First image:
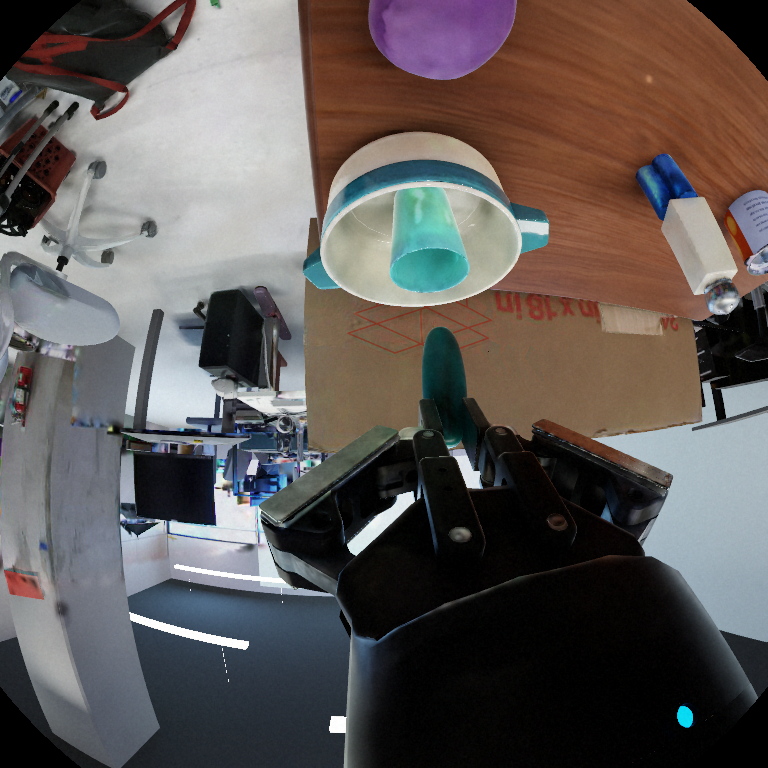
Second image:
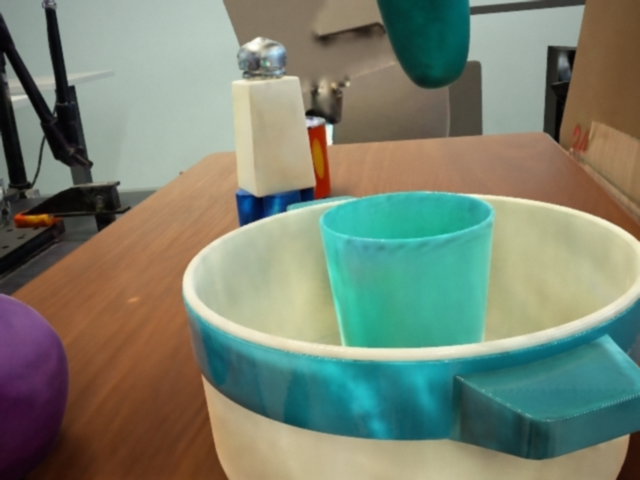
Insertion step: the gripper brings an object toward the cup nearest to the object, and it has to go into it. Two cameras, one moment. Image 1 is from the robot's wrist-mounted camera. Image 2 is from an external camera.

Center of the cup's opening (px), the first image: (429, 272)
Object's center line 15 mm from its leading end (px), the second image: (429, 31)
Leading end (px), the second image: (440, 87)
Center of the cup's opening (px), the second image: (405, 213)
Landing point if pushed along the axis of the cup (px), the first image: (434, 282)
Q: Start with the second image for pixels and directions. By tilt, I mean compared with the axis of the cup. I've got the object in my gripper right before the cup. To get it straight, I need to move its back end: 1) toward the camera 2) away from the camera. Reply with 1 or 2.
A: 2
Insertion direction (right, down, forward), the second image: [0.09, 0.95, 0.30]
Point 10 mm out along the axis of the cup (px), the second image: (403, 178)
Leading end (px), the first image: (439, 329)
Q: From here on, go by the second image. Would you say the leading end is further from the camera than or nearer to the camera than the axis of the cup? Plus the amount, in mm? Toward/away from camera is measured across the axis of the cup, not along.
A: 5.2 mm further
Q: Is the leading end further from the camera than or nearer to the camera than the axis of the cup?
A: Further
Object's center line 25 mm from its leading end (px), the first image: (442, 367)
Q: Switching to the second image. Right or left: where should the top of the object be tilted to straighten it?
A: right
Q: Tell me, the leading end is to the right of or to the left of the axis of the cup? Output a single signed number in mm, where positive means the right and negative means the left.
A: 11.0
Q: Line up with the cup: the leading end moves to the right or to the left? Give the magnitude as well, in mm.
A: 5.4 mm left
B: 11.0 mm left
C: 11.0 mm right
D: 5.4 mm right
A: B
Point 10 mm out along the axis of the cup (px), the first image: (431, 286)
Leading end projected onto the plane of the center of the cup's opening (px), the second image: (444, 206)
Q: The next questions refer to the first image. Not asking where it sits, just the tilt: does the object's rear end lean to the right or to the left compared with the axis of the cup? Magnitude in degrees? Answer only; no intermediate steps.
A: 1° left
